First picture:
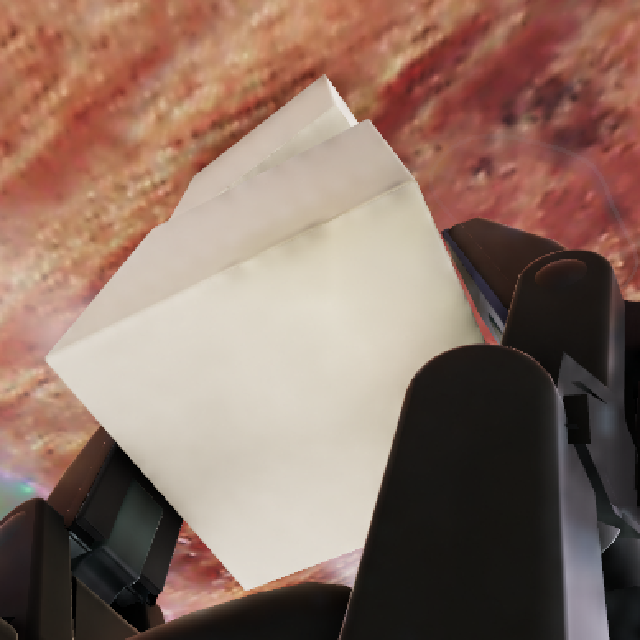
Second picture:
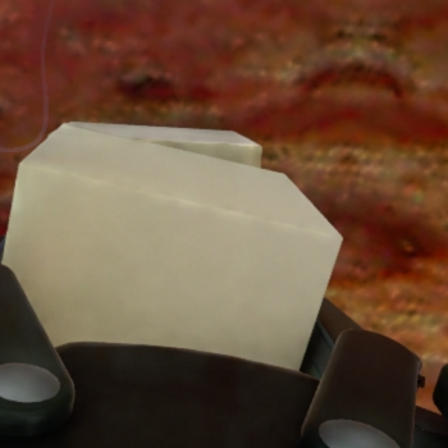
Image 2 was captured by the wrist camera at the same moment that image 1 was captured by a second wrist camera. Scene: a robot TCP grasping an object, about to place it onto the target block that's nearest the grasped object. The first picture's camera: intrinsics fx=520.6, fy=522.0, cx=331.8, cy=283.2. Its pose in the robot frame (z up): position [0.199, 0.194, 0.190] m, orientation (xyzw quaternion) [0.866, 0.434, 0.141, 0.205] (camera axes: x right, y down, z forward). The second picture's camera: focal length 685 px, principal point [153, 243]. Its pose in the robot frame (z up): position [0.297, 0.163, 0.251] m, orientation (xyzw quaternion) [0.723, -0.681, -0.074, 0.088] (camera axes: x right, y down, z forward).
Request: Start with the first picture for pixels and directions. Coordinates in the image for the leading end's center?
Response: [312, 275]
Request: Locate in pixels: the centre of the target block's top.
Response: [312, 261]
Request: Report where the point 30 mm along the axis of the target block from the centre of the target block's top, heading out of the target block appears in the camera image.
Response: [316, 319]
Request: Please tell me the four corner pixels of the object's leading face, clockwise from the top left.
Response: [151, 228], [369, 117], [458, 318], [268, 400]
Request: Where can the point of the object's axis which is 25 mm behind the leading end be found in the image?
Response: [312, 321]
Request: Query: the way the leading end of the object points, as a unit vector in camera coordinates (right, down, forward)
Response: [-0.03, -0.42, 0.91]
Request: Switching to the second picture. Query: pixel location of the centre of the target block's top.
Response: [149, 245]
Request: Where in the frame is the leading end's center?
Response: [150, 253]
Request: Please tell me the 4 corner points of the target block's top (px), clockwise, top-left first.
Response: [46, 131], [264, 144], [244, 350], [41, 339]
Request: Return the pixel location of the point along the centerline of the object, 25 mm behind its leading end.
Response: [149, 285]
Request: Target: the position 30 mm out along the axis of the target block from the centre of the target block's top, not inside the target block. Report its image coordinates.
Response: [150, 273]
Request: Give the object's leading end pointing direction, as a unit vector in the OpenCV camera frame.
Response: [0.00, -0.30, 0.96]
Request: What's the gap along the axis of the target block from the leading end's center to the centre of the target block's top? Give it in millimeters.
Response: 8 mm
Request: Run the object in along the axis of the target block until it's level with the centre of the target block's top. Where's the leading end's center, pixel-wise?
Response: [149, 246]
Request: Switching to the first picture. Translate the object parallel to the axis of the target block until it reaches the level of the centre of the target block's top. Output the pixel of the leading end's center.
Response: [311, 261]
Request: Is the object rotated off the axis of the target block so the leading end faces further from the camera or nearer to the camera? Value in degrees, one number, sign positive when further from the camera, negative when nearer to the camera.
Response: 4
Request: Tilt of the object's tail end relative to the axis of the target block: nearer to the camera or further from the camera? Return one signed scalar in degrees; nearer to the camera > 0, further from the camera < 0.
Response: 4
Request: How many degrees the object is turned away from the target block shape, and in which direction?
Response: 10° clockwise
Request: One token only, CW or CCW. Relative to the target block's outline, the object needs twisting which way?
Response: CCW
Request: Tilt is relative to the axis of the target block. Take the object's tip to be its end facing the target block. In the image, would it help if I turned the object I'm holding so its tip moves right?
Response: No
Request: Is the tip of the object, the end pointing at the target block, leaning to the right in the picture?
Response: Yes
